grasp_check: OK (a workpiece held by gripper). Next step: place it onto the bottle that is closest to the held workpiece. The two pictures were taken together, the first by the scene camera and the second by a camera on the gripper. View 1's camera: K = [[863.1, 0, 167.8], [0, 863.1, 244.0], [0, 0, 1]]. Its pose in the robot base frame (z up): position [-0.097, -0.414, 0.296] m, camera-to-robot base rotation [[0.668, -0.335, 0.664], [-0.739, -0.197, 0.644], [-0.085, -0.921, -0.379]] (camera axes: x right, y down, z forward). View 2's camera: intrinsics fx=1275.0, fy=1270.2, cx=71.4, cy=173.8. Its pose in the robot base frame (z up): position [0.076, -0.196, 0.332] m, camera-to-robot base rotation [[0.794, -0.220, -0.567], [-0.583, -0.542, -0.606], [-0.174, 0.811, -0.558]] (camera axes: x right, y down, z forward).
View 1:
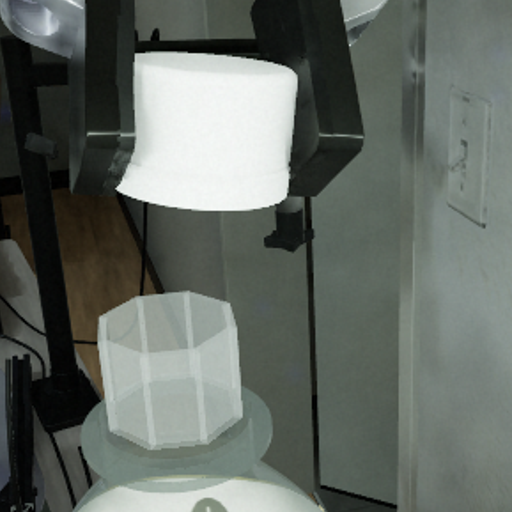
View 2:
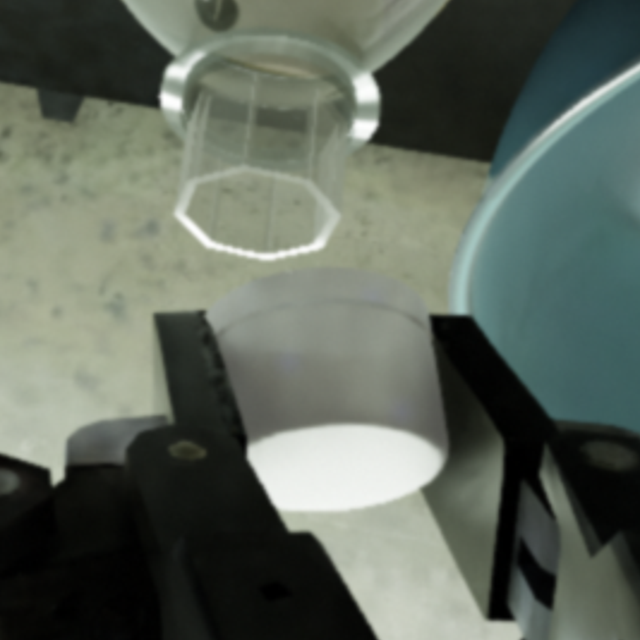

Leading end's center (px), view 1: (197, 185)
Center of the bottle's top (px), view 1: (165, 321)
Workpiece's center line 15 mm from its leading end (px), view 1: (205, 94)
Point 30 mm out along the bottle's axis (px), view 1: (148, 144)
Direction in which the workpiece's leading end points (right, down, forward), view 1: [-0.07, 0.95, 0.31]
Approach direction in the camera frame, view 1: [0.08, 0.92, 0.38]
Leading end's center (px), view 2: (312, 326)
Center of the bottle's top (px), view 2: (255, 215)
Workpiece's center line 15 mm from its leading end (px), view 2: (325, 433)
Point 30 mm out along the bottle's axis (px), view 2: (234, 405)
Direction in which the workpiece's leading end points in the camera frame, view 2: [0.01, -0.80, 0.60]
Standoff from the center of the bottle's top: 20.2 mm
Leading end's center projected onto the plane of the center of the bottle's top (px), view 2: (322, 198)
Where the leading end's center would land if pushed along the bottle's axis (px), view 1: (205, 296)
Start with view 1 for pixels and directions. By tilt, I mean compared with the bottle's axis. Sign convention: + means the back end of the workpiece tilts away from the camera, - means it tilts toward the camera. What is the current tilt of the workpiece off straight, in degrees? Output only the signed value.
+3.9
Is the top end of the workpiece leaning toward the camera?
No
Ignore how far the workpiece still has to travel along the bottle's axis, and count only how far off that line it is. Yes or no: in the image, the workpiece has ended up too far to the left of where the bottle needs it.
No
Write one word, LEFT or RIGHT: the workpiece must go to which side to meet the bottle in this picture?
LEFT
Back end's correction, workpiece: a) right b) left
b
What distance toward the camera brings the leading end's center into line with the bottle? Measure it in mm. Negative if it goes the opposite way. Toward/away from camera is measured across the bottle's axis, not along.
+8.0
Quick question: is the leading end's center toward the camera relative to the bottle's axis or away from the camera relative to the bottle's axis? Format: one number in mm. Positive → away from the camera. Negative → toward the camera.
+8.0
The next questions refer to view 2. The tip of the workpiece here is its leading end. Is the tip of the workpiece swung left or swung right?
It's swung left.
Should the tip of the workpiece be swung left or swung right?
It should be swung right.
